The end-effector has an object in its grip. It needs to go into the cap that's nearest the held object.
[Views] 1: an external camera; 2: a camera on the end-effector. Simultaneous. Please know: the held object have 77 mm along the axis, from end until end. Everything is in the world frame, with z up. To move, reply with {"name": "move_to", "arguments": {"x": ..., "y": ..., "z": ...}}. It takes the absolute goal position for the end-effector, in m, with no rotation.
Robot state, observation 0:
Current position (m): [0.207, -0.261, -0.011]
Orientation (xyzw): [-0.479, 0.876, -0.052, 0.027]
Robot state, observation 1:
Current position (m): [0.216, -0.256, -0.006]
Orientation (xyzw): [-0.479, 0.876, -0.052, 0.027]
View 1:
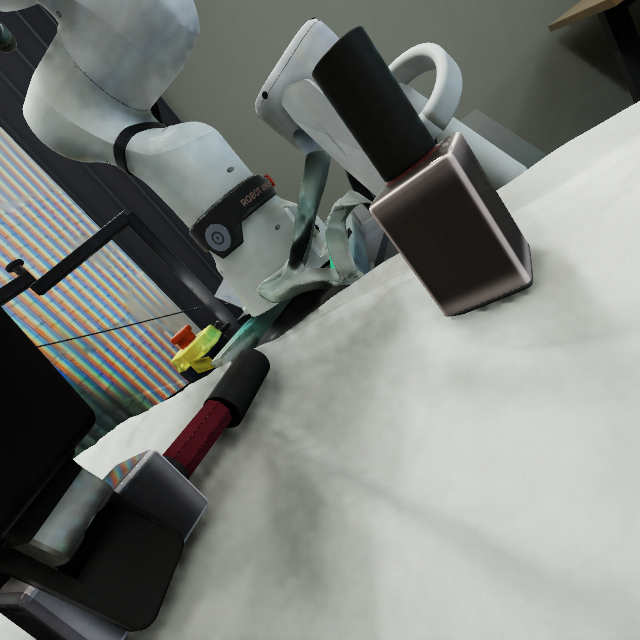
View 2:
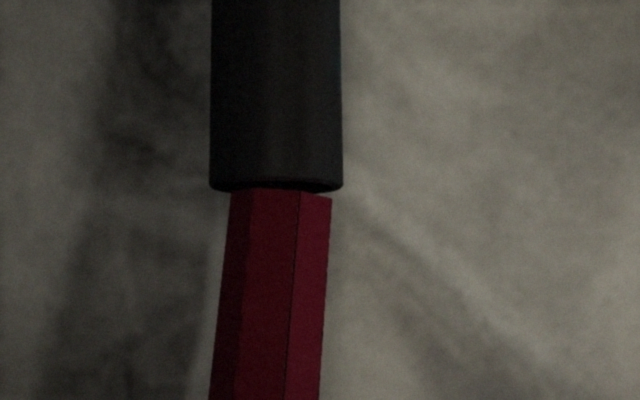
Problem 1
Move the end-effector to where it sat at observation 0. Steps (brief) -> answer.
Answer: Now at [0.216, -0.256, -0.006]
Move by [-0.009, -0.005, -0.005]
x: 0.216 - 0.009 = 0.207
y: -0.256 - 0.005 = -0.261
z: -0.006 - 0.005 = -0.011
Answer: {"name": "move_to", "arguments": {"x": 0.207, "y": -0.261, "z": -0.011}}
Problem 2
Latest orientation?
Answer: [-0.479, 0.876, -0.052, 0.027]
